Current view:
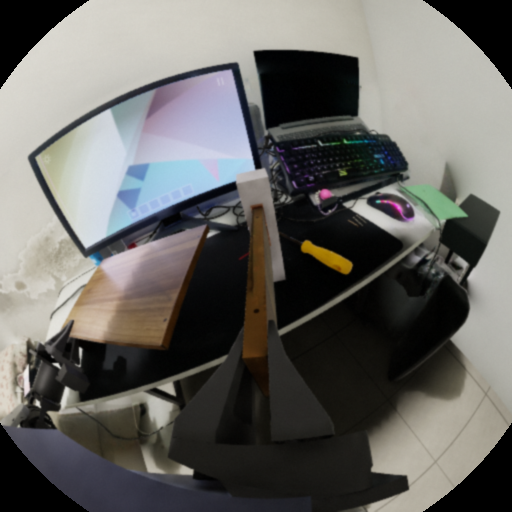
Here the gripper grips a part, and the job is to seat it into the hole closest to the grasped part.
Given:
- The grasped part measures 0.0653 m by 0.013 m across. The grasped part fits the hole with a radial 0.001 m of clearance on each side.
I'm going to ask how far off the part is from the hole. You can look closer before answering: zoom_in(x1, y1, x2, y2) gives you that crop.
zoom_in(170, 140, 450, 420)
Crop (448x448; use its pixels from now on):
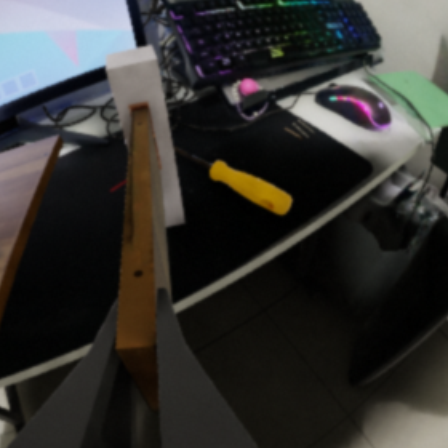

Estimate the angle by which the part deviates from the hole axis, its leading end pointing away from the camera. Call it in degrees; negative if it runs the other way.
9.0

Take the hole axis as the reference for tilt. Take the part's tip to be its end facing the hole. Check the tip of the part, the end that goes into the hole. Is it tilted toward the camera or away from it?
Away from it

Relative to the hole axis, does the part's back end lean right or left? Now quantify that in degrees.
Left, 3.7 degrees

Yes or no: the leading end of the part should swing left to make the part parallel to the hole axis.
Yes
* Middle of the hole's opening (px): (146, 139)
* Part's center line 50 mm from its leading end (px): (148, 174)
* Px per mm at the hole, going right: 1.1
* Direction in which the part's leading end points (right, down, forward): [0.01, -0.54, 0.84]

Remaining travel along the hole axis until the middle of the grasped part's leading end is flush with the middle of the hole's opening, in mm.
Can't tell exactly at this size: about 0 to 24 mm. A closer look would help.
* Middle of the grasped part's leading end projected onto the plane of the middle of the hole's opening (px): (146, 139)
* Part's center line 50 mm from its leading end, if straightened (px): (154, 182)
